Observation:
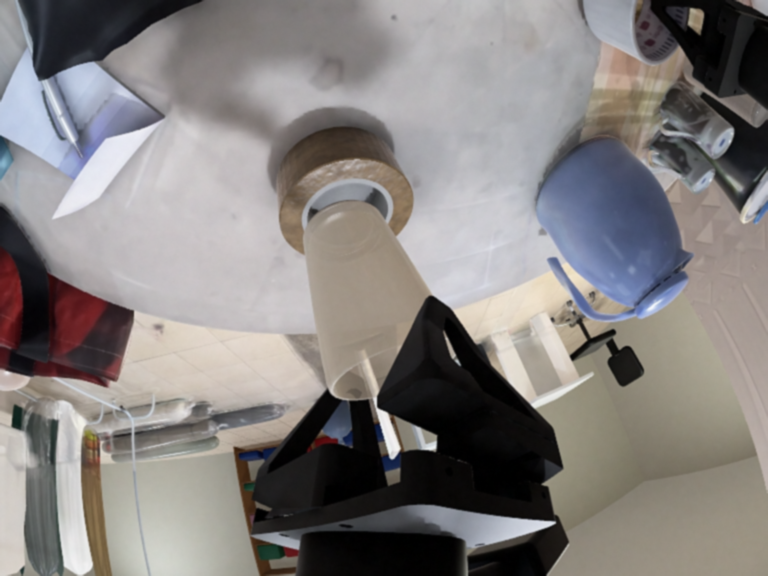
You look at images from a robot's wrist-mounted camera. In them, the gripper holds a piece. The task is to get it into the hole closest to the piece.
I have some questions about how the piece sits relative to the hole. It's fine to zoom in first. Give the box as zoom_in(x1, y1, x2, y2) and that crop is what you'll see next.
zoom_in(130, 100, 450, 420)
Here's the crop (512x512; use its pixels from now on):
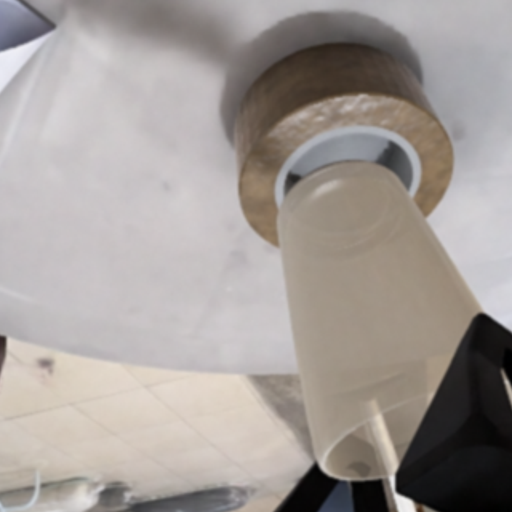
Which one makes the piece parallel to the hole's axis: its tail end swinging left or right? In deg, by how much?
left, 4 degrees
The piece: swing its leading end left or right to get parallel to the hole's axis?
right
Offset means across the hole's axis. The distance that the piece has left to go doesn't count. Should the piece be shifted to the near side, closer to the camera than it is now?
No
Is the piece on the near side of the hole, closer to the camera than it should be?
Yes
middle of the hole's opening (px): [349, 186]
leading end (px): [340, 208]
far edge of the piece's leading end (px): [352, 247]
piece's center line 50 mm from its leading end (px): [376, 305]
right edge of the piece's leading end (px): [401, 188]
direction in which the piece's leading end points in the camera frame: [-0.33, -0.78, 0.53]
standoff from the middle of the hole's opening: 21 mm
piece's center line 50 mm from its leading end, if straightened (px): [368, 308]
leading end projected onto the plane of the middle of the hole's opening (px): [331, 175]
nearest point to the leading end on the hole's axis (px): [359, 218]
